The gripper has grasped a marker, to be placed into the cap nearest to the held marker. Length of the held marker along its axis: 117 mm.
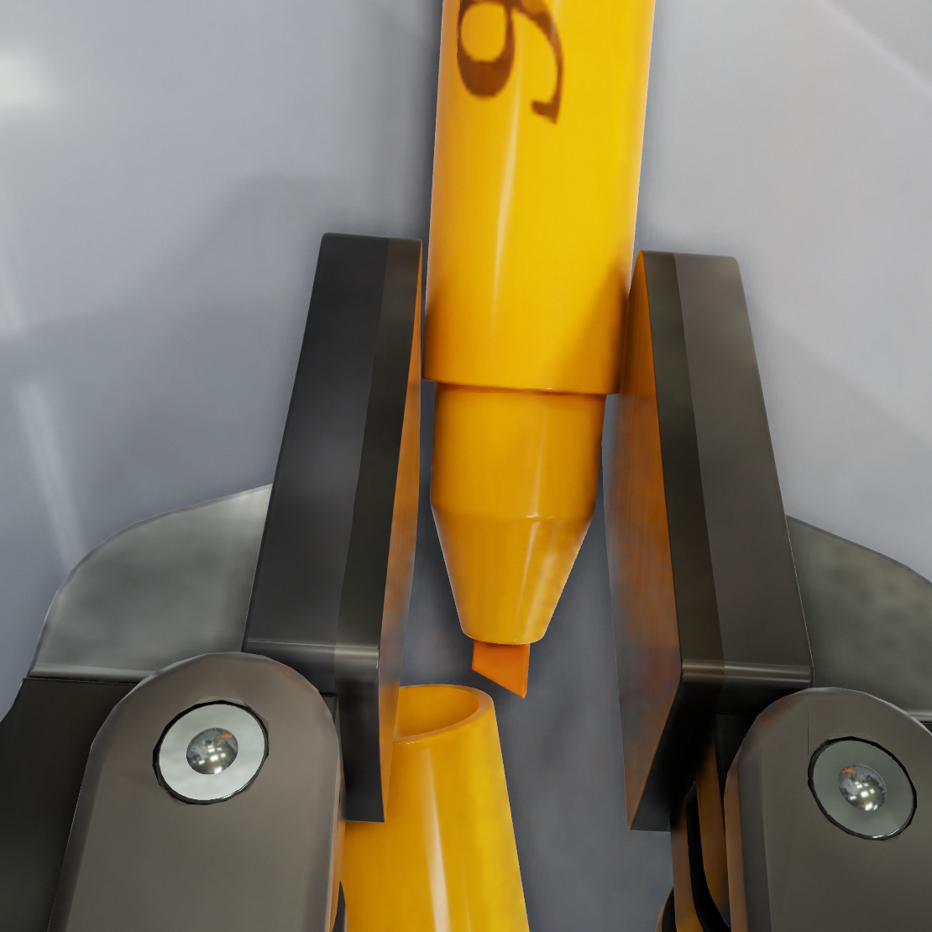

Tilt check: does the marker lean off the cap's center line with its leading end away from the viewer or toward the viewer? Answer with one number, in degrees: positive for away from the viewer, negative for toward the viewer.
1
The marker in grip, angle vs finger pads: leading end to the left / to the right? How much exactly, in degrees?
0 degrees
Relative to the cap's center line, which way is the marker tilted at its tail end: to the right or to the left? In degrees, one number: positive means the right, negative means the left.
10
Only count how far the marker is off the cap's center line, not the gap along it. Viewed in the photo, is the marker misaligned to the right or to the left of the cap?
Right
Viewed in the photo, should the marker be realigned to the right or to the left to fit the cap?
Left
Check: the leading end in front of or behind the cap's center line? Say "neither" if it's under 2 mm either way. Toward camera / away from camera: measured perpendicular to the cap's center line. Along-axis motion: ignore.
In front
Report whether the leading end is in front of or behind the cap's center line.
In front
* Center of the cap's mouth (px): (402, 711)
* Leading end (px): (505, 693)
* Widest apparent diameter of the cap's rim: 158 px
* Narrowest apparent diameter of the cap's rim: 47 px
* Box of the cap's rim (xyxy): [323, 687, 480, 739]
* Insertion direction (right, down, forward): [0.10, 0.99, 0.05]
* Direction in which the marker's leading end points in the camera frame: [-0.07, 1.00, 0.05]
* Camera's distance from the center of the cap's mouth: 10.4 cm
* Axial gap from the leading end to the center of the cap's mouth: 1 mm
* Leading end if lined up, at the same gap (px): (400, 695)
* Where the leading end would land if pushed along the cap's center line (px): (506, 710)
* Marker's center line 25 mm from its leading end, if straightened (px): (473, 400)
